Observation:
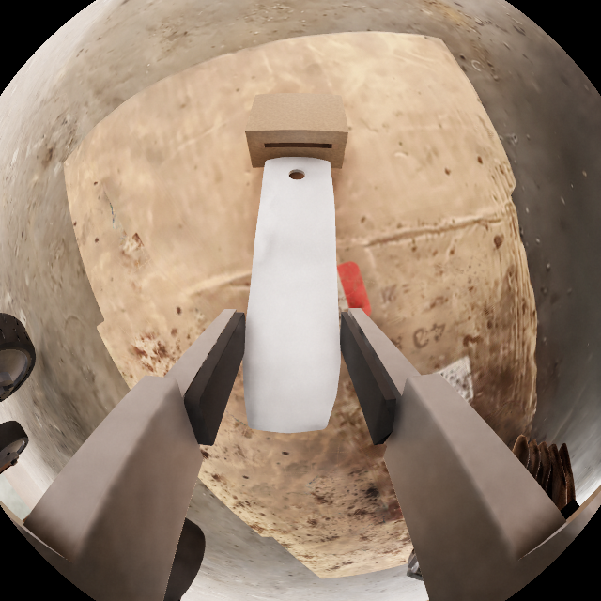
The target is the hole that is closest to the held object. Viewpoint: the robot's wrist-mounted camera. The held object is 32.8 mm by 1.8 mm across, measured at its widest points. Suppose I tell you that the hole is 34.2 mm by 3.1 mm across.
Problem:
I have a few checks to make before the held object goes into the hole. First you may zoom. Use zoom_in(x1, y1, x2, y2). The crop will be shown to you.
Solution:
zoom_in(160, 60, 530, 430)
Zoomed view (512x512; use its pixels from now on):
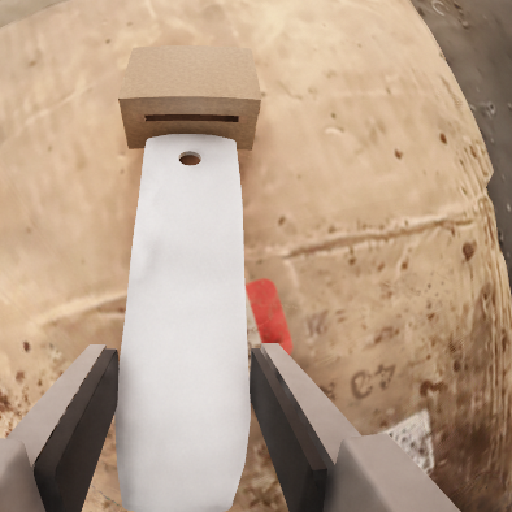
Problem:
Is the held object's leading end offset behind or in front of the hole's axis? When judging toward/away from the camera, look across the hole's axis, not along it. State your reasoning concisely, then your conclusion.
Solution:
Leading end at [192, 135], hole at [191, 117]
Gap along the axis ≈ 2.9 mm
Pushed straight in, it lands at [192, 130]
Its miss has a component of 13.3 px away from the viewer
Scale that way ≈ 1.96 px/mm
Offset = 13.3 / 1.96 = 6.8 mm
So: behind
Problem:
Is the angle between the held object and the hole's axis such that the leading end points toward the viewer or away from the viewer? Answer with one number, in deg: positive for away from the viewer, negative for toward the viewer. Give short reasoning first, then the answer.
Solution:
Leading end at [192, 135]
50 mm back along its center line: [187, 238]
If it were straight, that would be at [189, 248]
The difference has a component of 8.7 px toward the viewer
At about 1.72 px/mm, that's 8.7 / 1.72 = 5.1 mm
Its rear end leans asin(5.1 / 50) = 6° that way, so its leading end points away from the viewer
So: +6
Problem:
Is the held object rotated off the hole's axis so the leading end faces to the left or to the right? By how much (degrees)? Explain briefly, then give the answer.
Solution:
Leading end at [192, 135]
50 mm back along its center line: [187, 238]
If it were straight, that would be at [189, 248]
The difference has a component of 1.9 px to the left
At about 3.43 px/mm, that's 1.9 / 3.43 = 0.6 mm
Its rear end leans asin(0.6 / 50) = 1° that way, so its leading end points to the right
So: 1° right
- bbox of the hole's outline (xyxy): [144, 115, 239, 122]
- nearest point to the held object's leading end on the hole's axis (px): [191, 122]
